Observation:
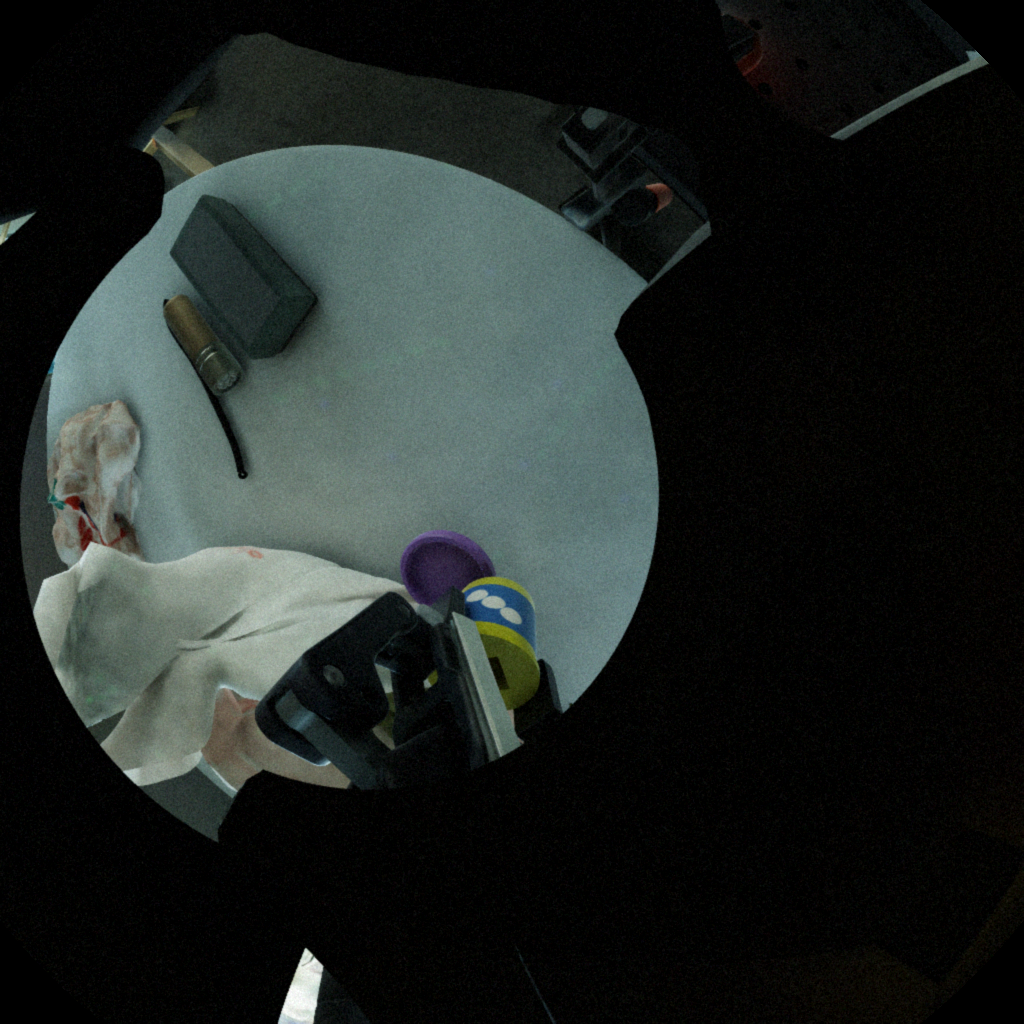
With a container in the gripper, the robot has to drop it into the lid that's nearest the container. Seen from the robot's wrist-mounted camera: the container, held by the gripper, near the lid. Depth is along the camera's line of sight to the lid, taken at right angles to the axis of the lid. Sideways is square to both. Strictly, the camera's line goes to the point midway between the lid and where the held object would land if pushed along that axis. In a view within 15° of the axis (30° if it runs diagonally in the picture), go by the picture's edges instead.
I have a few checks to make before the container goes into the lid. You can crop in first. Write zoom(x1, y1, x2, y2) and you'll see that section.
zoom(380, 450, 660, 730)
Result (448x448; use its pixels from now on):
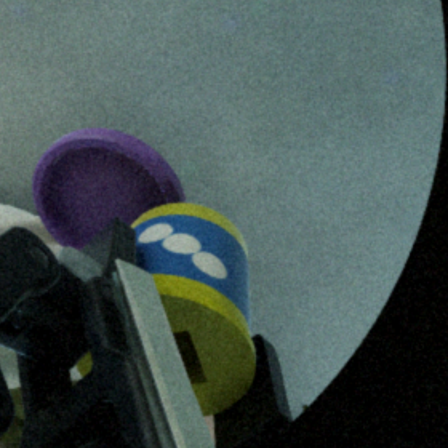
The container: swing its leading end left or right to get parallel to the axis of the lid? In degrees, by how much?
8 degrees right
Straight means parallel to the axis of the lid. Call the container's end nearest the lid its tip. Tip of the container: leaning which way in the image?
Left
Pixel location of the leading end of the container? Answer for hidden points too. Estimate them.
(186, 251)
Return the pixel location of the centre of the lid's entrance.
(103, 207)
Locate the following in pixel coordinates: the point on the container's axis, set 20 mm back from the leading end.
(178, 292)
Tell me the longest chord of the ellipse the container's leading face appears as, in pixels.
124
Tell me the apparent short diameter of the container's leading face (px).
95
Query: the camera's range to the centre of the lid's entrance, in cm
23.1 cm
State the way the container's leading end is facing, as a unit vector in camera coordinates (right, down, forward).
[0.09, -0.41, 0.91]
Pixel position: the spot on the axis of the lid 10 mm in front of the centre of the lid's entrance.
(92, 224)
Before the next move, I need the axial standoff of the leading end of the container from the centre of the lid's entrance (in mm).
4.9
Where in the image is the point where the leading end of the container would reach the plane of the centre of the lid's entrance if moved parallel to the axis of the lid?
(190, 242)
